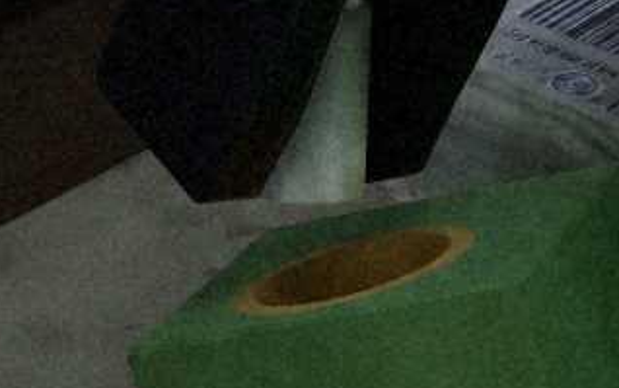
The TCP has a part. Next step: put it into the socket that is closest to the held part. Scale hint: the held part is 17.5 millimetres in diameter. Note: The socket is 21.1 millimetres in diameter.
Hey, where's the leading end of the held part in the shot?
(279, 184)

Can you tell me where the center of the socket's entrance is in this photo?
(352, 269)

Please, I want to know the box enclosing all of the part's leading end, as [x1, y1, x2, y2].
[195, 162, 364, 207]

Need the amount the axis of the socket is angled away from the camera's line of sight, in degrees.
77

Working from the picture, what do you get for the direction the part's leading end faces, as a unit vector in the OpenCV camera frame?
[-0.12, 0.98, 0.17]

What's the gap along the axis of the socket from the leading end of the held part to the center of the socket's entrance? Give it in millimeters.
9.7 mm

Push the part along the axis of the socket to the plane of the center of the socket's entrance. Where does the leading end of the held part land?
(305, 274)

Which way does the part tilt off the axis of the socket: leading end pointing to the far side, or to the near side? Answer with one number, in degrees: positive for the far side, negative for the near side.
3

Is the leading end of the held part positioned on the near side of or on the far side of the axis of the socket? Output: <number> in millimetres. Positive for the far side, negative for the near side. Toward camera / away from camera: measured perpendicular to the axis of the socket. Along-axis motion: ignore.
3.6

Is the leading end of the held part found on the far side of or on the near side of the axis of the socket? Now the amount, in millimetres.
3.6 mm to the far side

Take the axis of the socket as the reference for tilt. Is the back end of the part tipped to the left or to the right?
right

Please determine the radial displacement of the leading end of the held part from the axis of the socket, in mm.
5.9
